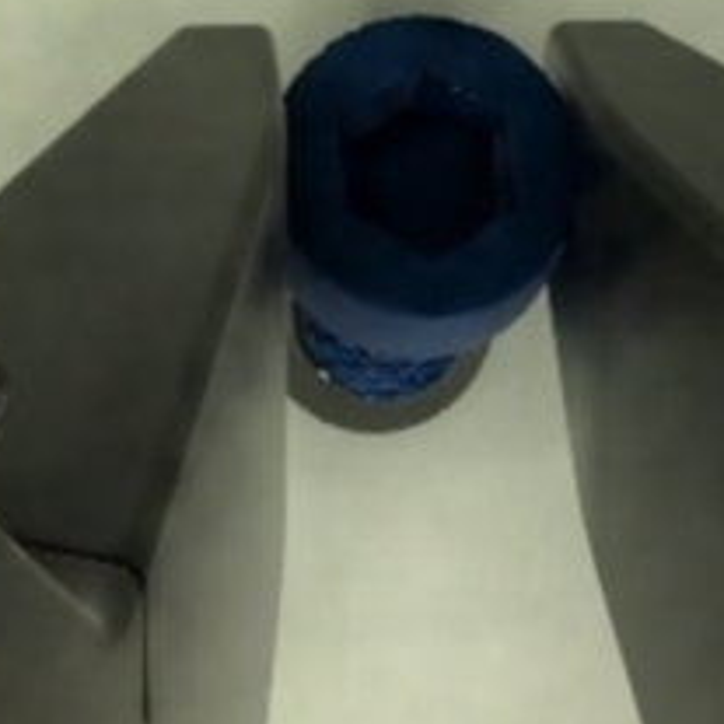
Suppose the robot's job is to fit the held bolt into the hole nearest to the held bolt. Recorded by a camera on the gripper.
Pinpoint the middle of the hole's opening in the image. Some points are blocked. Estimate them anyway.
(375, 307)
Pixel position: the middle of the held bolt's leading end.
(381, 319)
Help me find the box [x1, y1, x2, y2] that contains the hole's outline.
[291, 219, 459, 395]
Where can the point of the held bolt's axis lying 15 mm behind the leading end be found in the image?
(402, 244)
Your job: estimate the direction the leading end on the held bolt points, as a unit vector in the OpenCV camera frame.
[0.01, 0.41, 0.91]
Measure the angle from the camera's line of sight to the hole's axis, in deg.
14
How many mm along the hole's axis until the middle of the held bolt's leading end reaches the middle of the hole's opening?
Can't tell exactly when looking along the axis: probably 0 to 12 mm. A side view would help.
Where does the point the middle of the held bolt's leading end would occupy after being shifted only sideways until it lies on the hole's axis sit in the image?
(391, 314)
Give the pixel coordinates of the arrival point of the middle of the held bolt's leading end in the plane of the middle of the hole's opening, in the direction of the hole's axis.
(366, 312)
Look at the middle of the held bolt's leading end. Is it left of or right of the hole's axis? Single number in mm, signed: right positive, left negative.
-0.5
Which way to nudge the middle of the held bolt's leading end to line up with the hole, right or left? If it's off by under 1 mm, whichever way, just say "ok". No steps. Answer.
ok
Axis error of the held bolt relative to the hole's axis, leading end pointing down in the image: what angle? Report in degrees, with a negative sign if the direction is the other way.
18
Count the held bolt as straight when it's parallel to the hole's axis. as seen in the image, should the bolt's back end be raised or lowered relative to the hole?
it should be lowered.
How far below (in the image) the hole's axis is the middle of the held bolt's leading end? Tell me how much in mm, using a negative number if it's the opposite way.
0.2
